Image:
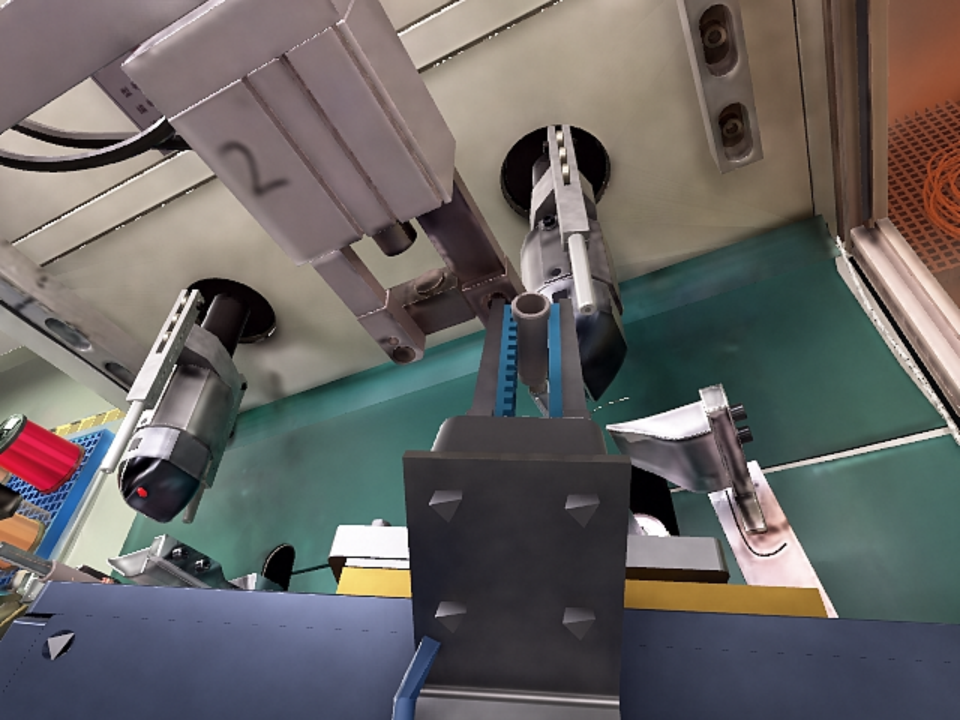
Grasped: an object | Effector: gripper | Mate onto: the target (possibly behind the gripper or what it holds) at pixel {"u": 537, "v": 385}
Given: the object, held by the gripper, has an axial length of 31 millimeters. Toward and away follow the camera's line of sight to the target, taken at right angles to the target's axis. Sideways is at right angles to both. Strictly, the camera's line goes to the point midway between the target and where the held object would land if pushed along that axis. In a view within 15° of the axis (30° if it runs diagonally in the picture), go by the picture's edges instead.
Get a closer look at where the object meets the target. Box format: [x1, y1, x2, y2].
[430, 310, 580, 460]
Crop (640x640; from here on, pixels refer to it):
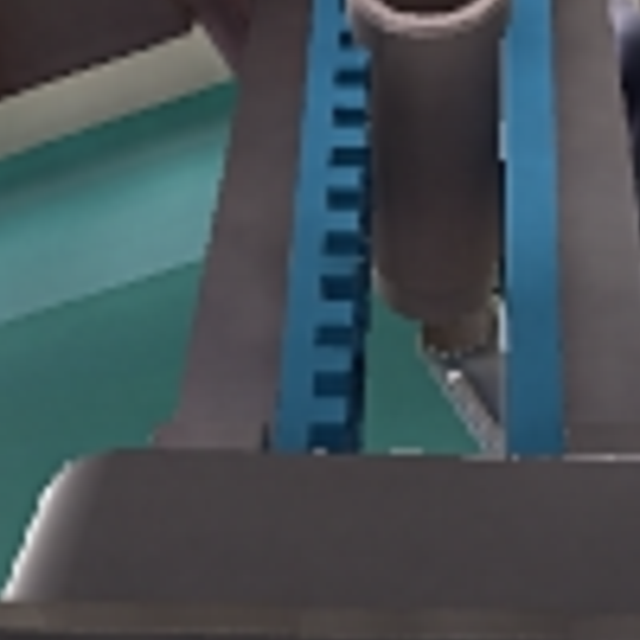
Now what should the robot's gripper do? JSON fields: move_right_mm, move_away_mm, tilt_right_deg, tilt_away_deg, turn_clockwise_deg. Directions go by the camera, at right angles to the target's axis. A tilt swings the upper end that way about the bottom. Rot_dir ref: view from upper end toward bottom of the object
{"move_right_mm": -0.4, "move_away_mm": -0.6, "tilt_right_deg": -20, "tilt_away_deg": 9, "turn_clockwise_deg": 0}
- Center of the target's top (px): (456, 320)
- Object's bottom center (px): (435, 275)
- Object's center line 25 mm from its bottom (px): (429, 32)
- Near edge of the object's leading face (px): (460, 321)
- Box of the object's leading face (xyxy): [372, 228, 498, 324]
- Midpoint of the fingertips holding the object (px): (433, 57)
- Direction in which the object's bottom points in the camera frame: [0.08, 0.67, 0.74]
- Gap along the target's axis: 4.6 mm
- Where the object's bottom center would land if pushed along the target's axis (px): (458, 312)
